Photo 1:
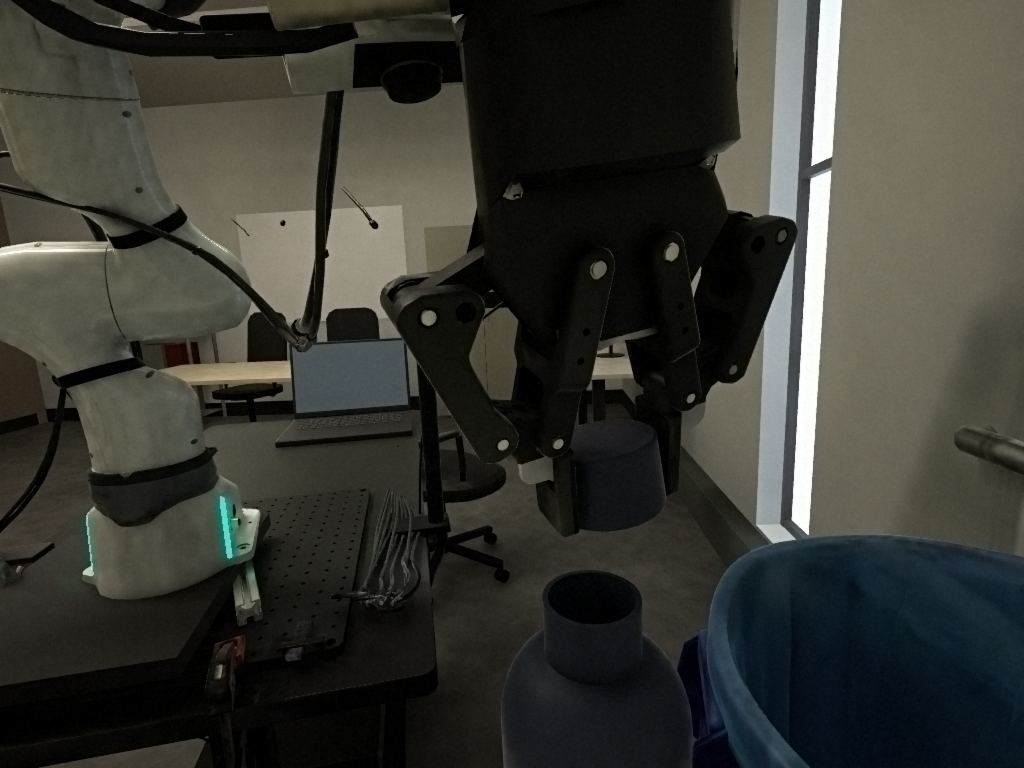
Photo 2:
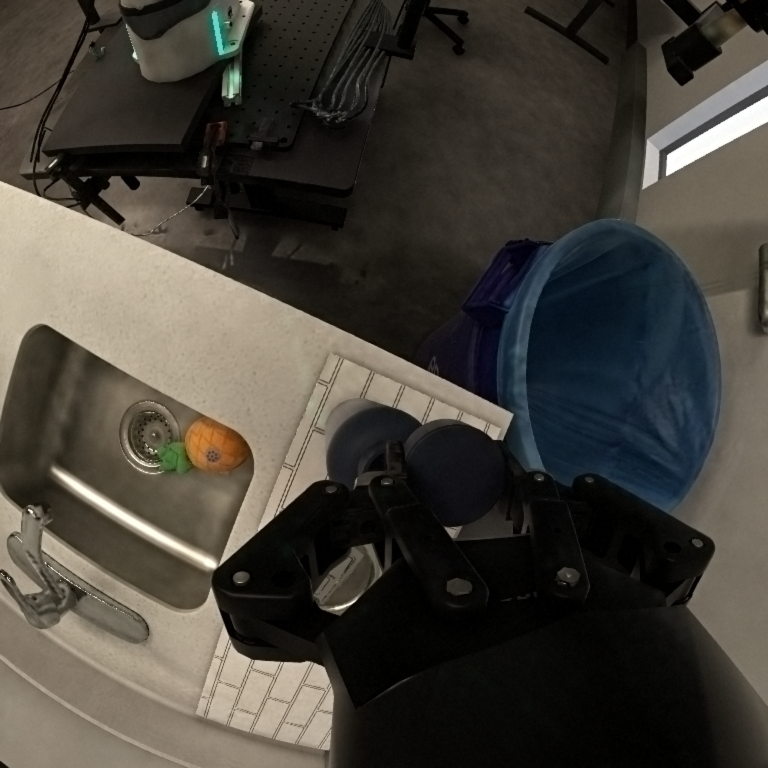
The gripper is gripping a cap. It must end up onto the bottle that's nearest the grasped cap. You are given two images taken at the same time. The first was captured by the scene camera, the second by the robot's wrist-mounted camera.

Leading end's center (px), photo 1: [611, 504]
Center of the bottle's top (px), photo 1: [591, 596]
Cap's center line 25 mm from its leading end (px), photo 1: [601, 445]
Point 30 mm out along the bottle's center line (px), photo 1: [589, 520]
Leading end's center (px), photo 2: [444, 463]
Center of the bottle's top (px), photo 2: [395, 479]
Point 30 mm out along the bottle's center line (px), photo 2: [408, 495]
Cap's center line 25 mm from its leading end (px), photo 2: [454, 476]
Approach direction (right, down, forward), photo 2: [-0.16, 0.00, 0.99]
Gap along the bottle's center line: 27.4 mm
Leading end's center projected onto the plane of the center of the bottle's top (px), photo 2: [428, 453]
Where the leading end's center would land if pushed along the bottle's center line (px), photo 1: [612, 567]

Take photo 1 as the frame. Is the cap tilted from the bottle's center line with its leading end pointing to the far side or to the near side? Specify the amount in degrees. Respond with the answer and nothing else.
Far side, 5 degrees

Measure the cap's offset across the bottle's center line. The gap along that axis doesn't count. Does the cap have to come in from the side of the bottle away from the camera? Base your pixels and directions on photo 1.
Yes

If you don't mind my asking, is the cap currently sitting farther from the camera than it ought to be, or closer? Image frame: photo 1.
farther

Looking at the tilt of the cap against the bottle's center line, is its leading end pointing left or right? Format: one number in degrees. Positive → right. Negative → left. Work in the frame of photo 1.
9
